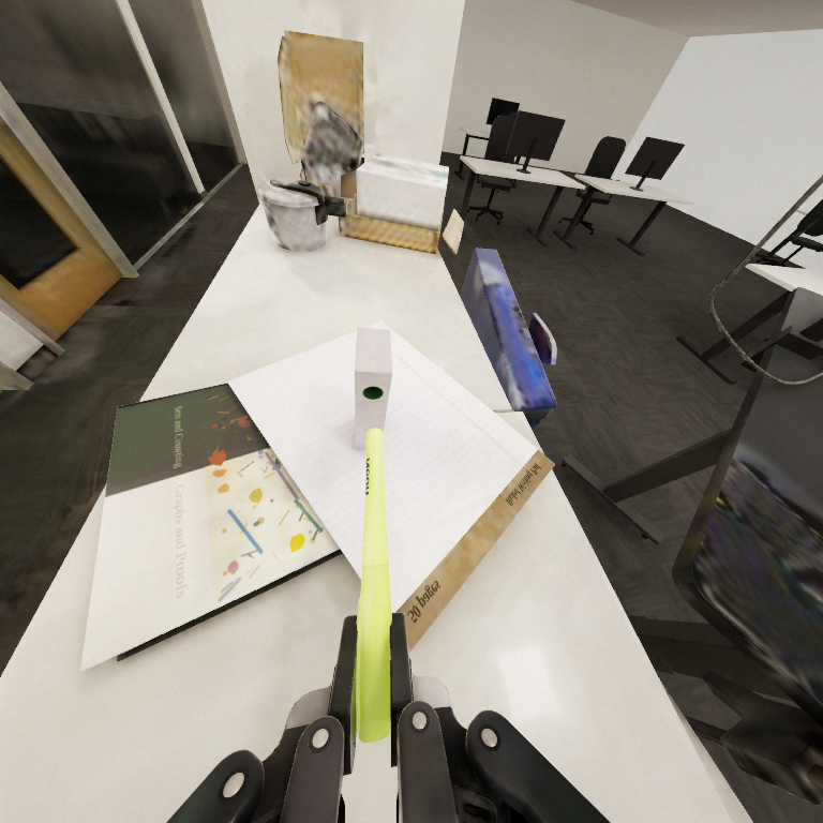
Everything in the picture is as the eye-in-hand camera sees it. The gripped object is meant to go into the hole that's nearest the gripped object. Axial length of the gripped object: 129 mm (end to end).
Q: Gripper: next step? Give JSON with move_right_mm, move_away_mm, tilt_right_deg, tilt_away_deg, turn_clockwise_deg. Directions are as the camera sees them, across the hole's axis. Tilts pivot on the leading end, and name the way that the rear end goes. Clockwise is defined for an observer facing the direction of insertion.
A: {"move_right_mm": -1.0, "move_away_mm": -4.1, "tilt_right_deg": 0, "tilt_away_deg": 0, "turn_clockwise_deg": 0}
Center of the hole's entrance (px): (373, 393)
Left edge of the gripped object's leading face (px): (366, 431)
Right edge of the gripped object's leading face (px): (382, 431)
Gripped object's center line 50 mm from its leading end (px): (374, 509)
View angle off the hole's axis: 50 degrees
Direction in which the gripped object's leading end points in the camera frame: [-0.08, -0.80, 0.59]
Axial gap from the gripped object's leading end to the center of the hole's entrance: 29 mm
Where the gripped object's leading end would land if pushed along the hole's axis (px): (374, 396)
